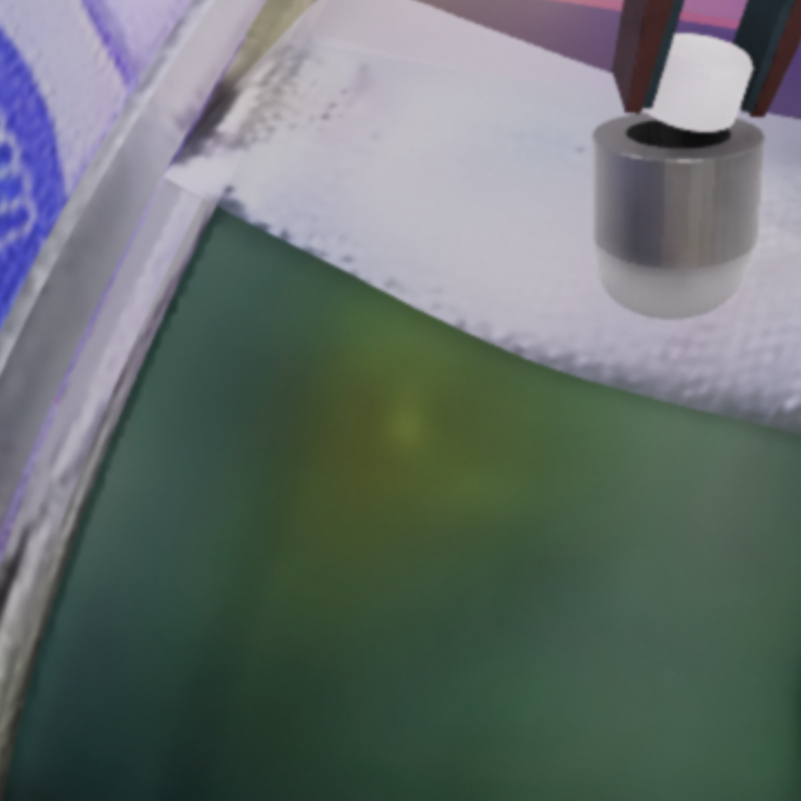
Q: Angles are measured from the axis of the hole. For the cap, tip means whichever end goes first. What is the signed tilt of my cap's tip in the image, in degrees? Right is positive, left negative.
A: -11°
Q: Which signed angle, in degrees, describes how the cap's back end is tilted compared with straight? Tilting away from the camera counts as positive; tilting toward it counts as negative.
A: -10°
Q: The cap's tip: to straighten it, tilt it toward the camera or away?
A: Toward, by 10°.
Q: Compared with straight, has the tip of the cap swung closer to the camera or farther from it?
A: farther
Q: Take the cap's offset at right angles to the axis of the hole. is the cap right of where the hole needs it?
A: yes
